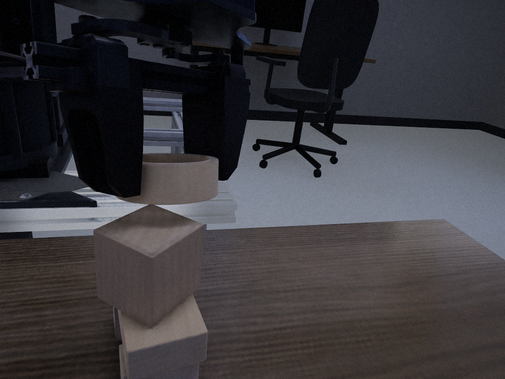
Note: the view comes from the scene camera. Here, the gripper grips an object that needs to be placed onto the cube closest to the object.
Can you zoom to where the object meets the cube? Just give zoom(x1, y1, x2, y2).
zoom(50, 120, 290, 360)
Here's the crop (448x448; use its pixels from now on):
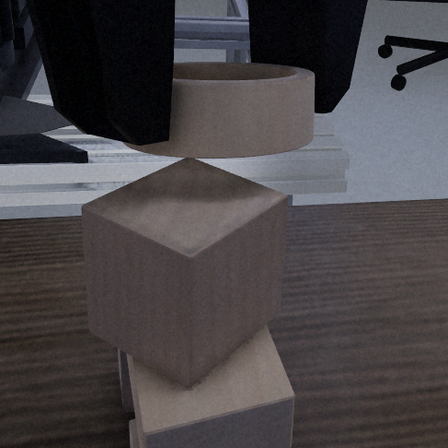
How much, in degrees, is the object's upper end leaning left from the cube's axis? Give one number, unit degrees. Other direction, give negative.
+1
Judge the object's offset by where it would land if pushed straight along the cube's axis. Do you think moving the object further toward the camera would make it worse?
No
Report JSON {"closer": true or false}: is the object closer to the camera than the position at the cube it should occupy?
{"closer": false}
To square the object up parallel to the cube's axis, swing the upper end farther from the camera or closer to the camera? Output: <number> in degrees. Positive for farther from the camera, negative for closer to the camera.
-13
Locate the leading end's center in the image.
(220, 137)
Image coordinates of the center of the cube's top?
(189, 198)
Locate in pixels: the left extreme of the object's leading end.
(122, 139)
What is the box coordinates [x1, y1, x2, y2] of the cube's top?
[79, 153, 290, 257]
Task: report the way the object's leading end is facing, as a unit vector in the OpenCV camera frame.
[-0.03, 0.98, 0.19]
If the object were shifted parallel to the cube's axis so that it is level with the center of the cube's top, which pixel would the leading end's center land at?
(220, 158)
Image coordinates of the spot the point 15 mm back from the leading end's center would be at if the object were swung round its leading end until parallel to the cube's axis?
(222, 75)
